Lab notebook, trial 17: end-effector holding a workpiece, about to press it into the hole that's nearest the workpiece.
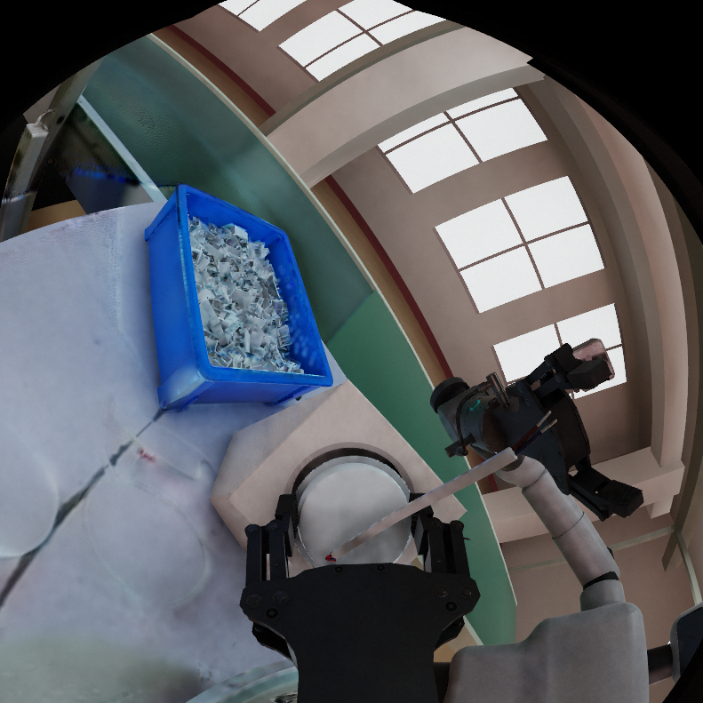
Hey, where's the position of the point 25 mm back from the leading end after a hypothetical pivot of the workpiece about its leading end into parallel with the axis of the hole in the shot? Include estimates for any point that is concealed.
[355, 534]
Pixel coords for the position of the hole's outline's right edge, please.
[410, 501]
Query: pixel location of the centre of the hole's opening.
[349, 509]
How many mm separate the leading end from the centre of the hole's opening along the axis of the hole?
8.7 mm
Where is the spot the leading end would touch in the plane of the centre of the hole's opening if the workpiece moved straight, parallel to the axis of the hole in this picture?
[352, 514]
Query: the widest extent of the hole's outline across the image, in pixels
123
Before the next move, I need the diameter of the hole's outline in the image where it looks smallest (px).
117
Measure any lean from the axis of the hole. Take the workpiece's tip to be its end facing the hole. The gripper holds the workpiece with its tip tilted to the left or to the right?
The tip is tilted to the left.
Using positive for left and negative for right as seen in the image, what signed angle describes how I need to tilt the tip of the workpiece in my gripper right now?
-3°
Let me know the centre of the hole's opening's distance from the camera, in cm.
19.5 cm
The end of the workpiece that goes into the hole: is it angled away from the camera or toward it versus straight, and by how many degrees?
Away from the camera, 10°
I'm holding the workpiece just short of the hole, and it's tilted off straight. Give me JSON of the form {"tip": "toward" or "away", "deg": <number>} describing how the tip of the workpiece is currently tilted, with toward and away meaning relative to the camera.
{"tip": "away", "deg": 10}
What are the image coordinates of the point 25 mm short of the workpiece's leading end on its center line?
[357, 525]
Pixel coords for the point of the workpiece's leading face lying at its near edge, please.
[345, 456]
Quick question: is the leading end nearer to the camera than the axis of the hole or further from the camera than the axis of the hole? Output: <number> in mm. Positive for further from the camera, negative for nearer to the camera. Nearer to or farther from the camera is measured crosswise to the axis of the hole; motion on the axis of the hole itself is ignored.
3.2
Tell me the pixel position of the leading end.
[353, 519]
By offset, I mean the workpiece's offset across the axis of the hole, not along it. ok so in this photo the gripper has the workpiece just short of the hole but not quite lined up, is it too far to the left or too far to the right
too far to the right
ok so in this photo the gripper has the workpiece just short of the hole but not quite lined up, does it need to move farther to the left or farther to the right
farther to the left
